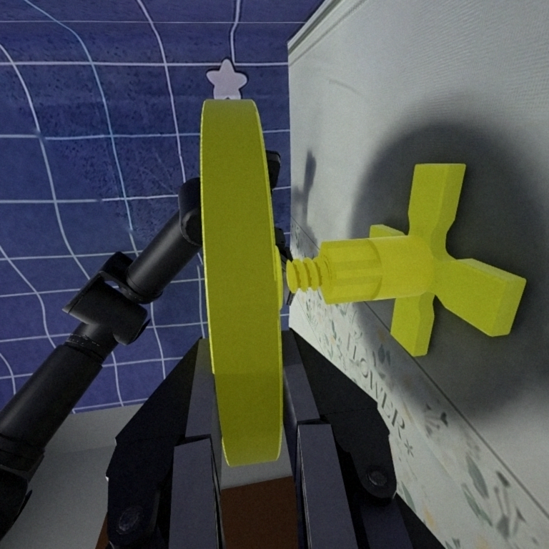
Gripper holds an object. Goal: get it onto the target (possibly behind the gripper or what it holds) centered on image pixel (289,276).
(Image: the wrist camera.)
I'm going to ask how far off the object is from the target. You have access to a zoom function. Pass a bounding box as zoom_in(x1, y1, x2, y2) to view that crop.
zoom_in(210, 230, 310, 330)
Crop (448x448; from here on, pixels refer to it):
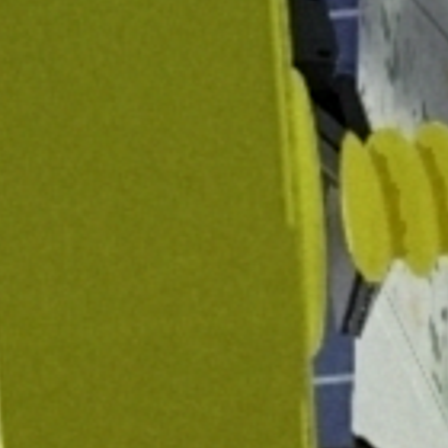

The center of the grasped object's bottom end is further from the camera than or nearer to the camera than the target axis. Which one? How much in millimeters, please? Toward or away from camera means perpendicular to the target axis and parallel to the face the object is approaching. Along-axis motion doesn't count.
Unclear from this view: probably between 3 mm nearer and 7 mm further. I'd look again from closer, or from another side.

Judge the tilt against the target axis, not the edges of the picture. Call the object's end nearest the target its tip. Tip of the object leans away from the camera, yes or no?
No

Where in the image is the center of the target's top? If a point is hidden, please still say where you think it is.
(355, 206)

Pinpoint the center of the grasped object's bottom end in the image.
(302, 212)

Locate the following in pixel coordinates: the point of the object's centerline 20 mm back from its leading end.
(162, 222)

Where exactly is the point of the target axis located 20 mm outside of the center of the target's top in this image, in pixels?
(214, 219)

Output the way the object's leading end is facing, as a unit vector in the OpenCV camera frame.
[0.99, -0.07, 0.12]

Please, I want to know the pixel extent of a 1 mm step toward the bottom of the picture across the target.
7.1

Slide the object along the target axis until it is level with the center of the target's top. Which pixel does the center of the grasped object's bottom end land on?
(351, 208)
